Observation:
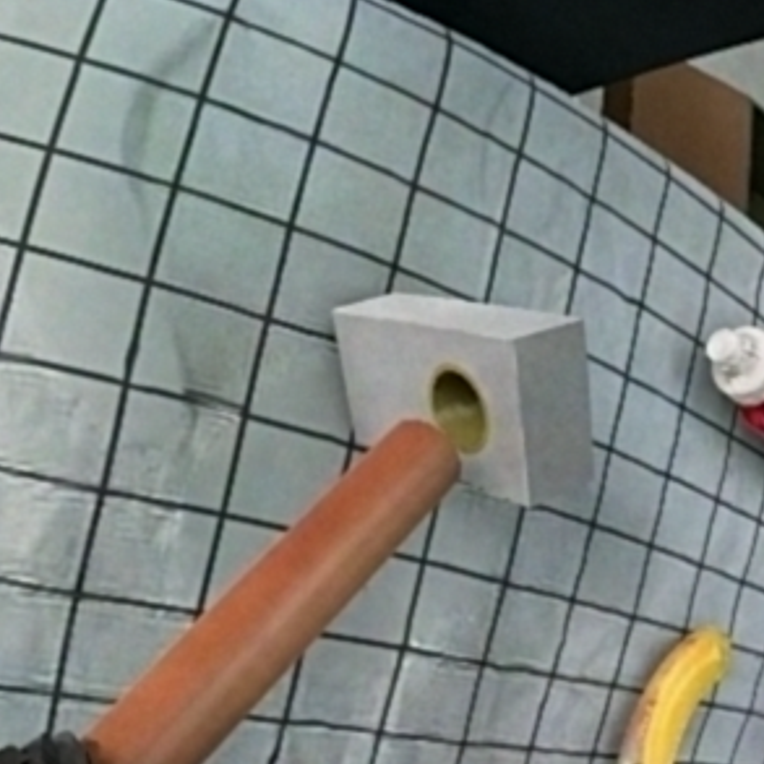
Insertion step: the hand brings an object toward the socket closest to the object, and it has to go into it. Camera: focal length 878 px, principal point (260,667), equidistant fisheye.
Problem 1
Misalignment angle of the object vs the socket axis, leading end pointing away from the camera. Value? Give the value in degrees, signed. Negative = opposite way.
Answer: 12
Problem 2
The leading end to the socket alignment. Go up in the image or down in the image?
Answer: Up
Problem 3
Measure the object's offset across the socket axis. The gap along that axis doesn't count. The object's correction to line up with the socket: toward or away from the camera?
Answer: Away
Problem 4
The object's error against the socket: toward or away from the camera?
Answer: Toward
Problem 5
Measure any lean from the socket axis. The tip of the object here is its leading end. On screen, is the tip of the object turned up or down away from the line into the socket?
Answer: up
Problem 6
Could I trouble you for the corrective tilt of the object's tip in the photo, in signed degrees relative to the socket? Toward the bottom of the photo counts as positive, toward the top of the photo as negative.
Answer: +19°
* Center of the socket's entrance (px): (457,409)
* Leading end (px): (427,452)
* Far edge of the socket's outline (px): (436,417)
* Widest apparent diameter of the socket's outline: 82 px
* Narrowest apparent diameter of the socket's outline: 47 px
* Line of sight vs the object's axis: 49°
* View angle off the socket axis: 55°
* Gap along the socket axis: 20 mm
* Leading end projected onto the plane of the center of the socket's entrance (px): (475,434)
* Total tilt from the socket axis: 22°
